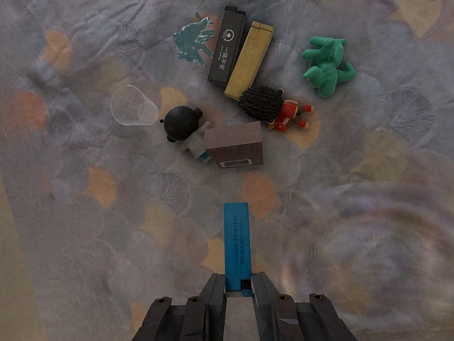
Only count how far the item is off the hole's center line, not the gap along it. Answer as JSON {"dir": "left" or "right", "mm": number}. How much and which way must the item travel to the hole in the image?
{"dir": "right", "mm": 2}
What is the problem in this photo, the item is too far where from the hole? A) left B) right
A
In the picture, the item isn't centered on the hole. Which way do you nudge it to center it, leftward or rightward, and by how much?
Rightward, 2 mm
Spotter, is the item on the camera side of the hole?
No
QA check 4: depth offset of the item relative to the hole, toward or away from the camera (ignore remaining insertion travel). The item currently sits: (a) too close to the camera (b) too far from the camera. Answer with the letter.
b
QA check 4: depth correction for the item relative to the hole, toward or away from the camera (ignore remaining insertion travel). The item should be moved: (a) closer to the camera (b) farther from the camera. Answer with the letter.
a
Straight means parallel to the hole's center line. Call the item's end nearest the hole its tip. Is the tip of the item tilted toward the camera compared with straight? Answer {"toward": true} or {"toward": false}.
{"toward": true}
